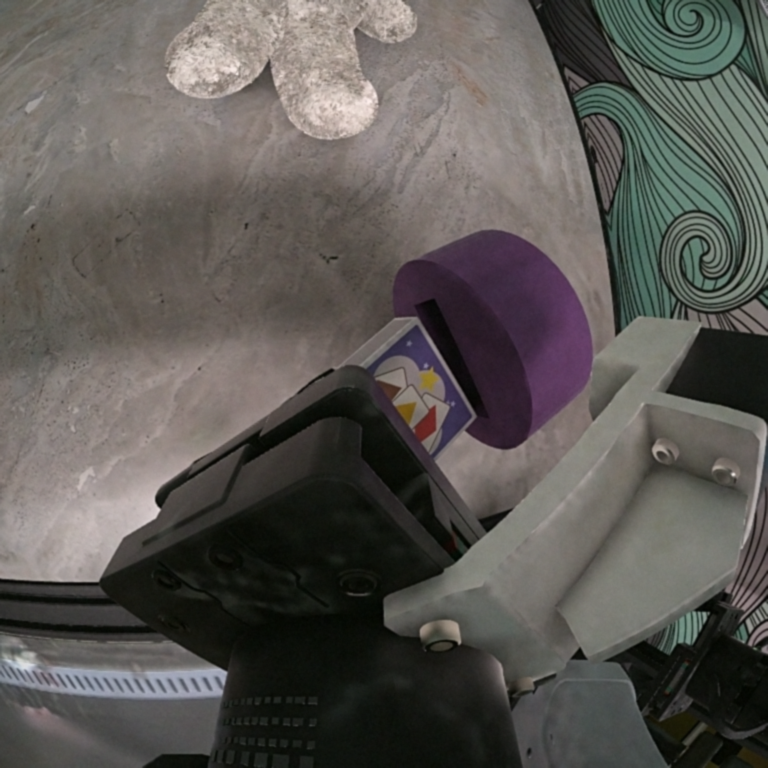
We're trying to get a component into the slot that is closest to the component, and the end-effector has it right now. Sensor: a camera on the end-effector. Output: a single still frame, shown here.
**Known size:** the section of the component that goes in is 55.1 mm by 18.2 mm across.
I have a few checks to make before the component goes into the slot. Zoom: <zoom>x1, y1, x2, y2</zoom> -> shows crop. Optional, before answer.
<zoom>350, 210, 590, 450</zoom>
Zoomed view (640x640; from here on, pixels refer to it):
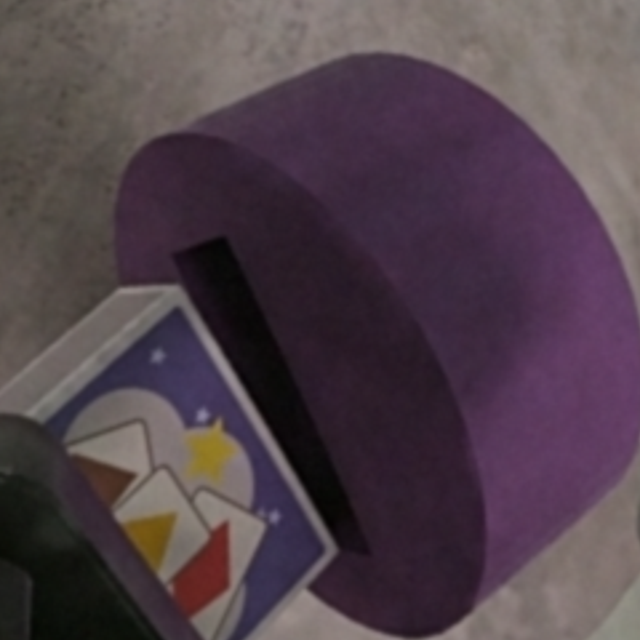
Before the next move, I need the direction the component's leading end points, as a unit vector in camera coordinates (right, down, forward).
[0.71, -0.65, 0.29]
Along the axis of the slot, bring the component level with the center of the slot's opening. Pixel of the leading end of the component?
(270, 399)
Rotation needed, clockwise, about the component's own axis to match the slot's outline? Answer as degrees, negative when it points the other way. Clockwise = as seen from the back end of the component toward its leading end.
-9
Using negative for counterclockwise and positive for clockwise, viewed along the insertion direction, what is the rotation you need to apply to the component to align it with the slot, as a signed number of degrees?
-9°
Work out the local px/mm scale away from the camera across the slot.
2.6
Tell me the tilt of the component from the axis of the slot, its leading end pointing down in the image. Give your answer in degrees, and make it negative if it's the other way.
-11
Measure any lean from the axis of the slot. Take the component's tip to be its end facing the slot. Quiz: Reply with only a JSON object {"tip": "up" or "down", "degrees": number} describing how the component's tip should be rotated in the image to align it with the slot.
{"tip": "down", "degrees": 11}
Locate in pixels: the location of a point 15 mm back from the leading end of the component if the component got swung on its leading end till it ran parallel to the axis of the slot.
(162, 465)
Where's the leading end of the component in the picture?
(236, 420)
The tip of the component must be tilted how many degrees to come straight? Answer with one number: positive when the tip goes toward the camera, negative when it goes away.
+2°
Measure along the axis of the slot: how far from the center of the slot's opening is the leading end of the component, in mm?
7 mm
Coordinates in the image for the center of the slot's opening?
(272, 402)
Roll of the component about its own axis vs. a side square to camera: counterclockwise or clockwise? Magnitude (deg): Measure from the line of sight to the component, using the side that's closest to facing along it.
28 deg clockwise
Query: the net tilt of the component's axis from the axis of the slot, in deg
11
